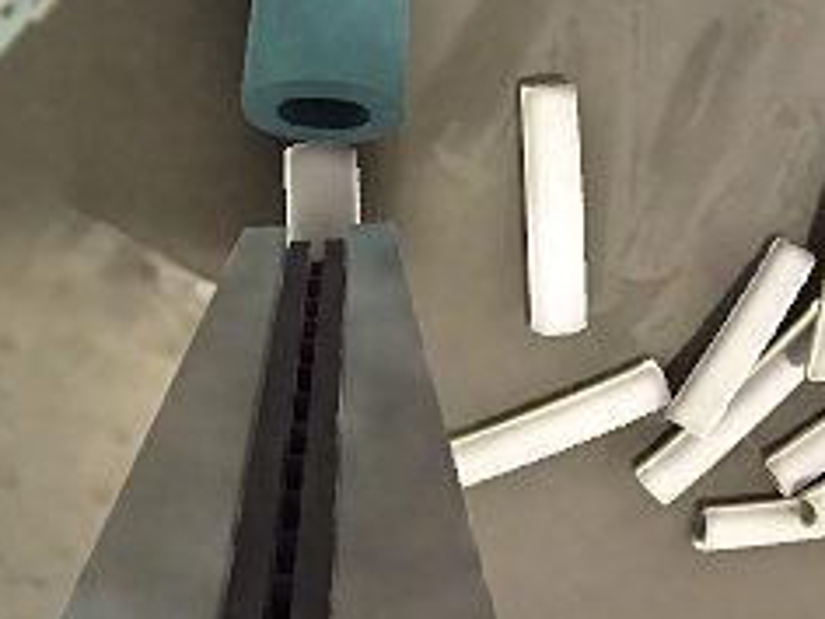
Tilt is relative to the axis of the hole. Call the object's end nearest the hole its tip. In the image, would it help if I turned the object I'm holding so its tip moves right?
Yes

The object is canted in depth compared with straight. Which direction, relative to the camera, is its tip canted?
Toward the camera

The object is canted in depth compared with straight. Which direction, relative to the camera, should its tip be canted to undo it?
Away from the camera

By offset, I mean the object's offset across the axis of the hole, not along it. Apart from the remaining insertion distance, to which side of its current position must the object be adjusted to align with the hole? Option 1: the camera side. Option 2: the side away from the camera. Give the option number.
1

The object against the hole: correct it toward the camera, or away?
toward the camera
